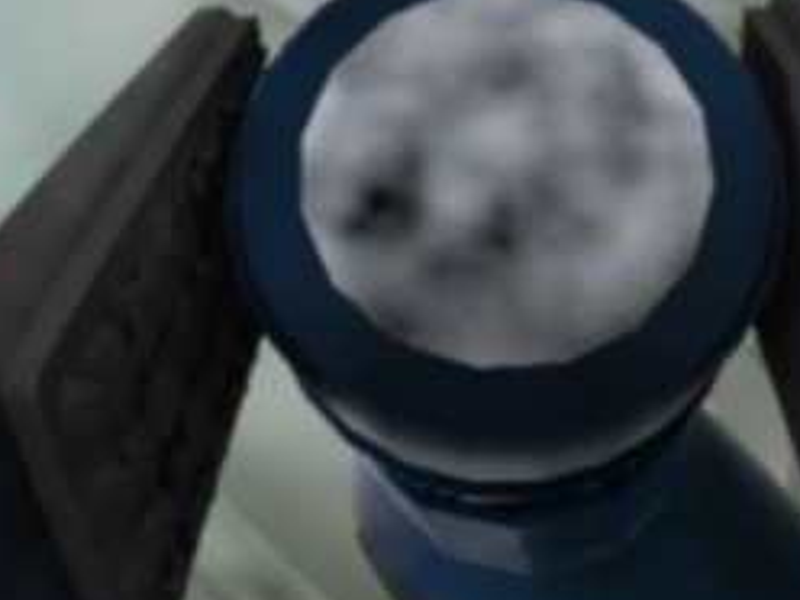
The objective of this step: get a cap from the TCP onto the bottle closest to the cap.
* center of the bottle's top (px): (515, 346)
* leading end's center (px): (506, 268)
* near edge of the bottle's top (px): (552, 522)
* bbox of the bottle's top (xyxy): [334, 193, 702, 524]
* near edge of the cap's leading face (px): (552, 499)
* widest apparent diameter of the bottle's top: 371 px
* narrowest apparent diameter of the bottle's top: 330 px
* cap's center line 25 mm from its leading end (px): (506, 162)
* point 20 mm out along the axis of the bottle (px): (492, 241)
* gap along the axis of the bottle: 9.7 mm
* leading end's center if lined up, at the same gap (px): (505, 300)
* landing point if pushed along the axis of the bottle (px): (516, 316)
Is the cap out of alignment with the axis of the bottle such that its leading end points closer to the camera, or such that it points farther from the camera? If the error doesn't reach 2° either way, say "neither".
farther
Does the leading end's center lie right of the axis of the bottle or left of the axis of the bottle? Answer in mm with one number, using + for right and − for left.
0.6
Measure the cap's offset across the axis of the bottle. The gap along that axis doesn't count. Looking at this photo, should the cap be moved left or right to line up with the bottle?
It should be moved left.
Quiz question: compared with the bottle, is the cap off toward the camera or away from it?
Away from it
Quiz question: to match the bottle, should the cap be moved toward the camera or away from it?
Toward it
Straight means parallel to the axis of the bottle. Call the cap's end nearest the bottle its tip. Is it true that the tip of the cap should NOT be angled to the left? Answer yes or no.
yes
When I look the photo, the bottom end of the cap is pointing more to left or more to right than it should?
left
